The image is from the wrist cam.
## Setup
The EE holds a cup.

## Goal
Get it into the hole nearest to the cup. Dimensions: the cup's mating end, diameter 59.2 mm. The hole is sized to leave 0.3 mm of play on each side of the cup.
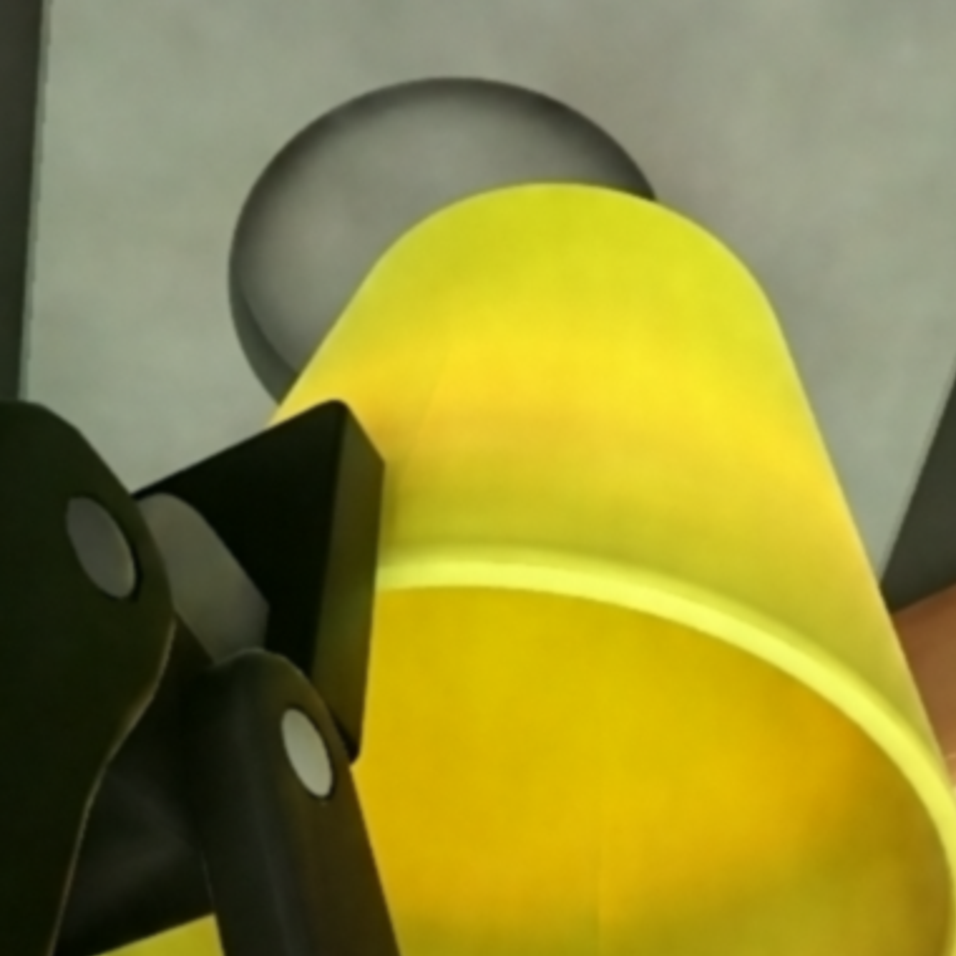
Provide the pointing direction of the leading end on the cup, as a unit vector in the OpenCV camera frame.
[0.07, -0.56, 0.82]
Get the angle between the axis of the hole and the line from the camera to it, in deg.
25.4 degrees
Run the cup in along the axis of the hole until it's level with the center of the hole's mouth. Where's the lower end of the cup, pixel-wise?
[549, 309]
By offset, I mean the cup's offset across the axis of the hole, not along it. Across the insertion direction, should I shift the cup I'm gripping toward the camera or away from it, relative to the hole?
I should shift it toward the camera.
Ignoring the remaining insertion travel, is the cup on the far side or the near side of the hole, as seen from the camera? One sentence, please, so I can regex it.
It is on the far side.
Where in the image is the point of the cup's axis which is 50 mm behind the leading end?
[531, 638]
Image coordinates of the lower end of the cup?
[564, 375]
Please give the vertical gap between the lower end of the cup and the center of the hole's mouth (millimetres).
19.0 mm
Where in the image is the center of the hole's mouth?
[453, 289]
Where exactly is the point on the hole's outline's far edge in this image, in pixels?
[488, 475]
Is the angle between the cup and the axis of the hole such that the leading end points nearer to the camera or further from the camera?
nearer
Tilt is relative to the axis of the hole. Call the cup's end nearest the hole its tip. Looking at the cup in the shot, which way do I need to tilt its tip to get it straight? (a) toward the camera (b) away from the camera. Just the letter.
b
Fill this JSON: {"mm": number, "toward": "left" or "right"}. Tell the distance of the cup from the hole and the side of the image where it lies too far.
{"mm": 12.4, "toward": "right"}
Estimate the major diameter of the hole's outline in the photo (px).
445 px
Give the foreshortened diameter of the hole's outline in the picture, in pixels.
396 px
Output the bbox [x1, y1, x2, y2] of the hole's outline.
[228, 79, 673, 475]
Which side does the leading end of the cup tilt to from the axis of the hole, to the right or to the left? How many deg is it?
right, 10.4 degrees
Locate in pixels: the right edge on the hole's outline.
[672, 253]
